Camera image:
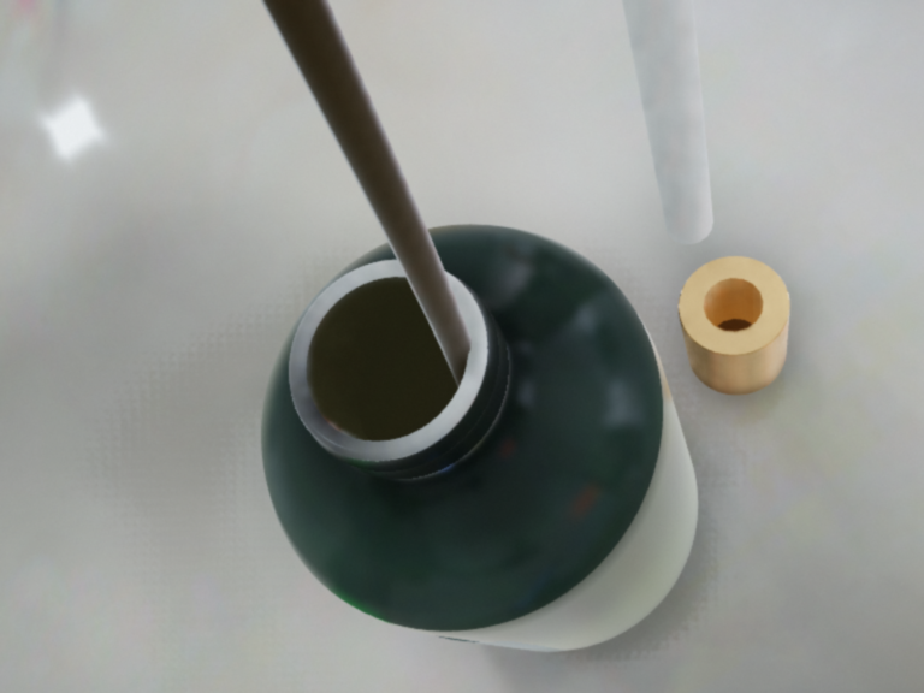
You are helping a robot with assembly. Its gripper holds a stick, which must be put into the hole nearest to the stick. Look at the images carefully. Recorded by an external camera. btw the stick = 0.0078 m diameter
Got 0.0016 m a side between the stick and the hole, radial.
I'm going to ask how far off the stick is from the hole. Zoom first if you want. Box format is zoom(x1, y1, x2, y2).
zoom(640, 120, 920, 400)
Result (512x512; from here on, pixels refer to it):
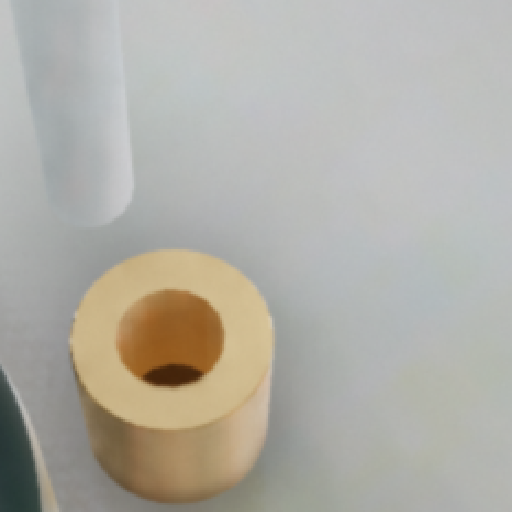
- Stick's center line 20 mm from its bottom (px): [74, 84]

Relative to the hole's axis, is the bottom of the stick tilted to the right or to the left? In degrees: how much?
0°
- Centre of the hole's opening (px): [169, 337]

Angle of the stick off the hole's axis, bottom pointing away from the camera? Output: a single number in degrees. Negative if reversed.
-1
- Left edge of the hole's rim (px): [115, 344]
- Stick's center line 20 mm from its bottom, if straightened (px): [73, 86]
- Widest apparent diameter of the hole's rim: 109 px
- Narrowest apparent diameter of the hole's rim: 96 px

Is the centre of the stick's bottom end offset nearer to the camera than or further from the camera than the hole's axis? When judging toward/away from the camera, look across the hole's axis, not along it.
Further

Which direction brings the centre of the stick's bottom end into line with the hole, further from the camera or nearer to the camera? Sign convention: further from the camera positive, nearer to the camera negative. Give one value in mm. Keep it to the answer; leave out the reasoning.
-5.7

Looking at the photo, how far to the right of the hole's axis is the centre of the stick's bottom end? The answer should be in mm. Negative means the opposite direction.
-6.1

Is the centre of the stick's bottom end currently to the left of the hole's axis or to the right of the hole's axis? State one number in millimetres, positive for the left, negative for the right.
6.1
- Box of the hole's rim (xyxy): [116, 289, 224, 386]
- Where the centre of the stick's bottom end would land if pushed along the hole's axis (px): [105, 295]
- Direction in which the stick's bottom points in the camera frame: [0.29, 0.34, 0.90]
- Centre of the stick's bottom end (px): [90, 193]
